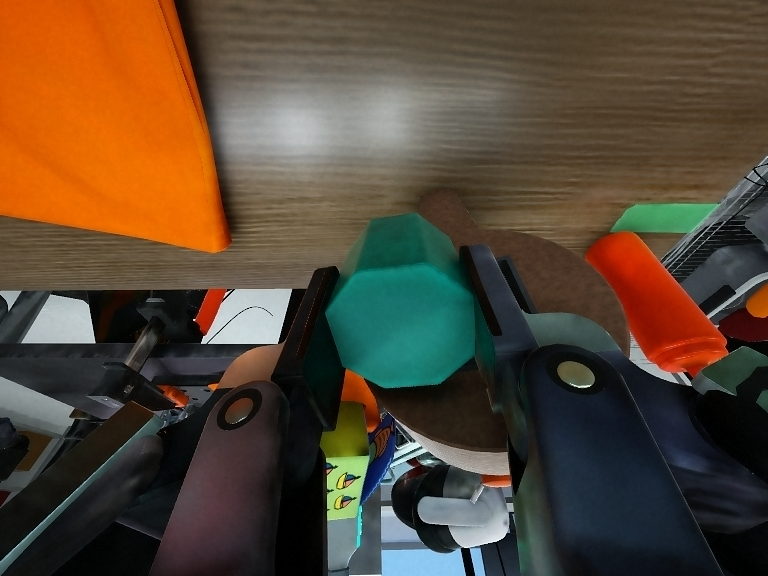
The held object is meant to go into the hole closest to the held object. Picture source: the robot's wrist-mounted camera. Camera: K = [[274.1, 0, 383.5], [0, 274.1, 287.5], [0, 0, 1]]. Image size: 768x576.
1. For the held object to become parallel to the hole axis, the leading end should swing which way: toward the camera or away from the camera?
Away
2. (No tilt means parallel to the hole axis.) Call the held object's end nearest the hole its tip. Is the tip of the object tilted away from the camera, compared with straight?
No
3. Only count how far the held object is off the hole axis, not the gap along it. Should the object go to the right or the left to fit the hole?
It should go to the right.
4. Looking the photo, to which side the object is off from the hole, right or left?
Left
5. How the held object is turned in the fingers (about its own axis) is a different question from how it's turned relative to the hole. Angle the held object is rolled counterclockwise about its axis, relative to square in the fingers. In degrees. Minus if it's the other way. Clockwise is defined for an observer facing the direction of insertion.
0
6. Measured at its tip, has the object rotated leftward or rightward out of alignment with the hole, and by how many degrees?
Leftward, 10°
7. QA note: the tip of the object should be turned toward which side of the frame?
Right
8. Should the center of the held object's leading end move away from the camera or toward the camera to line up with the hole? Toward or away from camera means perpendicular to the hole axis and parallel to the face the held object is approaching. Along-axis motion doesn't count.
Away
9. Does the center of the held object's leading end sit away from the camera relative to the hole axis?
No
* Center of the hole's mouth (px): (469, 309)
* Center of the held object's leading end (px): (408, 338)
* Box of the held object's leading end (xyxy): [378, 303, 445, 389]
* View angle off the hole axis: 35°
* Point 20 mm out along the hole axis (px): (464, 276)
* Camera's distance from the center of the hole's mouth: 11.4 cm
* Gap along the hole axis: 12.8 mm
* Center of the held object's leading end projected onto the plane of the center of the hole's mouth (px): (417, 355)
